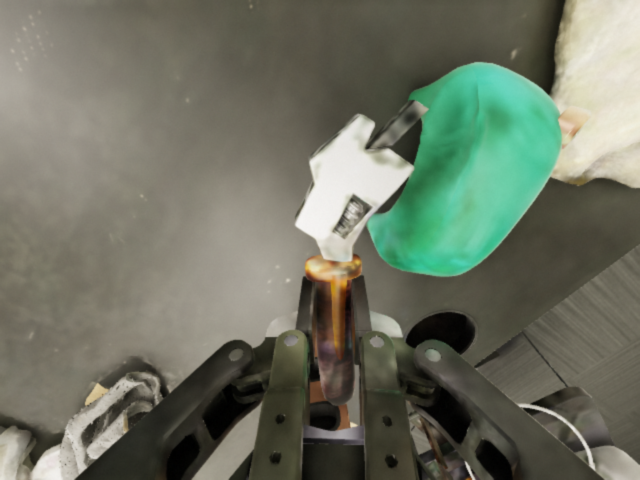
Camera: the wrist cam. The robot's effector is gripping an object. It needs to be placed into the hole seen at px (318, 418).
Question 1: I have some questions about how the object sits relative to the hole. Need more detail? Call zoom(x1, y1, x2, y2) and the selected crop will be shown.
zoom(270, 290, 440, 460)
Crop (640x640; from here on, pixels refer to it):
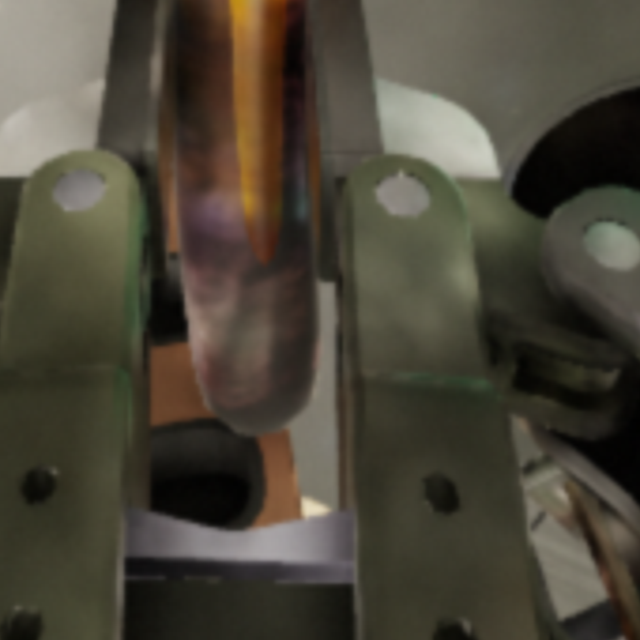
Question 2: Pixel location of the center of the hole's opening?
(181, 482)
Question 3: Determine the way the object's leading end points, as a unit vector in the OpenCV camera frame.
[0.05, 0.89, 0.46]
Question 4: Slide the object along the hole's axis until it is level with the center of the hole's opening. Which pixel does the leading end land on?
(261, 422)
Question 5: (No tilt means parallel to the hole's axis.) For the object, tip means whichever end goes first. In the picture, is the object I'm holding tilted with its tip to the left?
Yes
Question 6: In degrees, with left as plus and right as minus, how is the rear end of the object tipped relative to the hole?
-6°
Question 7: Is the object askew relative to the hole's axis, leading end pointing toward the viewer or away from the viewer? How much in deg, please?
2° away
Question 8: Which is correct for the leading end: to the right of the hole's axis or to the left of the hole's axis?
right
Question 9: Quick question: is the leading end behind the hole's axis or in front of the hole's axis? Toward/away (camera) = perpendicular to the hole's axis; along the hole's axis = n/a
behind
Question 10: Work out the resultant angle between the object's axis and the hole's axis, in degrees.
6
